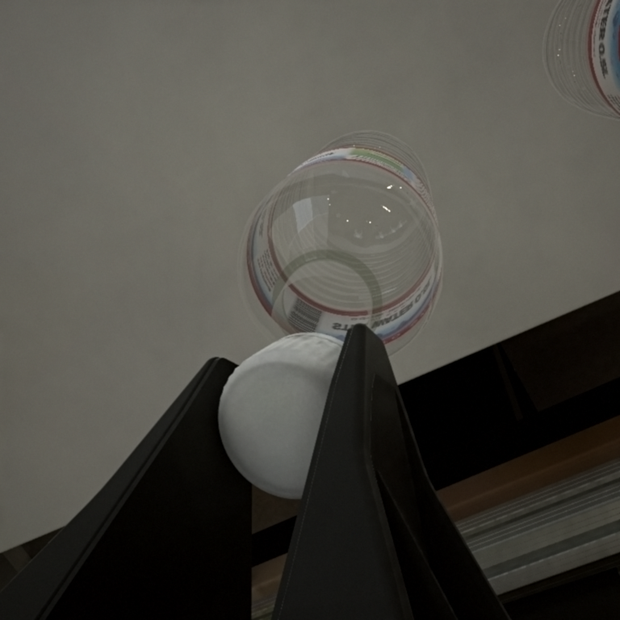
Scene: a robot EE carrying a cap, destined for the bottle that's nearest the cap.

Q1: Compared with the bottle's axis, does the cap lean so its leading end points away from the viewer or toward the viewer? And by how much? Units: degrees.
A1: Away, 7°
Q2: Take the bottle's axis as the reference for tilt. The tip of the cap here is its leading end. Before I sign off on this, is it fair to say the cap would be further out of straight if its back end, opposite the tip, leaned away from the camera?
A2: No
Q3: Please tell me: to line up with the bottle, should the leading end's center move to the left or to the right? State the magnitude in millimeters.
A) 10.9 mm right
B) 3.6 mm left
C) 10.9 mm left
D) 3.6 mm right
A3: B
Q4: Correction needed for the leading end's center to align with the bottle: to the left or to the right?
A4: Left
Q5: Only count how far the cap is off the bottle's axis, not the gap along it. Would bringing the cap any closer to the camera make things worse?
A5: No
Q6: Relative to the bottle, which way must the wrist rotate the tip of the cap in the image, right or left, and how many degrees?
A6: Left, 13 degrees
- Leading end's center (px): [312, 403]
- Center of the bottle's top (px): [326, 304]
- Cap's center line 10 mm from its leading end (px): [295, 418]
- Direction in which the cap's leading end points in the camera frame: [0.32, -0.16, 0.93]
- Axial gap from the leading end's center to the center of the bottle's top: 47.3 mm
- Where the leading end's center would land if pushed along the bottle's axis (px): [336, 317]
